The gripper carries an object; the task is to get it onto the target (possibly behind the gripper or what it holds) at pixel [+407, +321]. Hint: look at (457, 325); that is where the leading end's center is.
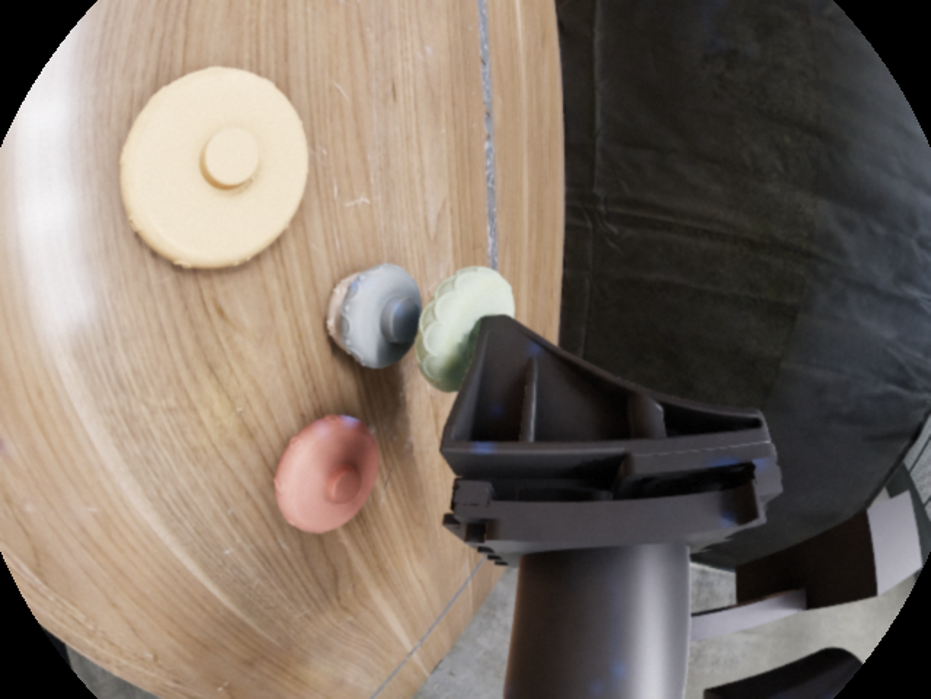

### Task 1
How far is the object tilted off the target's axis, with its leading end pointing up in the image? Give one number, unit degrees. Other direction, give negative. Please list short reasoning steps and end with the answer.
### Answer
Leading end at (457, 325)
10 mm back along its center line: (471, 332)
If it were straight, that would be at (473, 329)
The difference has a component of 3.5 px down in the image
At about 1.96 px/mm, that's 3.5 / 1.96 = 1.8 mm
Its tail end leans asin(1.8 / 10) = 10° that way, so its leading end points up in the image
Answer: 10

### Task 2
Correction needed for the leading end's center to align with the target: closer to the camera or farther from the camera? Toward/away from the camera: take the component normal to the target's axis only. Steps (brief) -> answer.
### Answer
Leading end at (457, 325), target at (407, 321)
Gap along the axis ≈ 29.6 mm
Pushed straight on, it lands at (413, 317)
Its miss has a component of 5.9 px farther from the camera
Scale that way ≈ 1.11 px/mm
Offset = 5.9 / 1.11 = 5.3 mm
Answer: closer

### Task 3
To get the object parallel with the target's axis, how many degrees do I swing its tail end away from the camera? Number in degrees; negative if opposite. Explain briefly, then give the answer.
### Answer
If it were straight, the object would be seen about 59° from end-on
It's seen about 54° from end-on
Its tail end leans 59 - 54 = 5° closer to the camera, so its leading end points farther from the camera
Answer: 5

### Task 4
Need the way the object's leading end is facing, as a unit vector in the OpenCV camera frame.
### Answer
[-0.76, -0.37, 0.54]

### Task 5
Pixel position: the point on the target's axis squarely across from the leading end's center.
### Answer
(450, 330)

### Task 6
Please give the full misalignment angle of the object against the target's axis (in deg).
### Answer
11
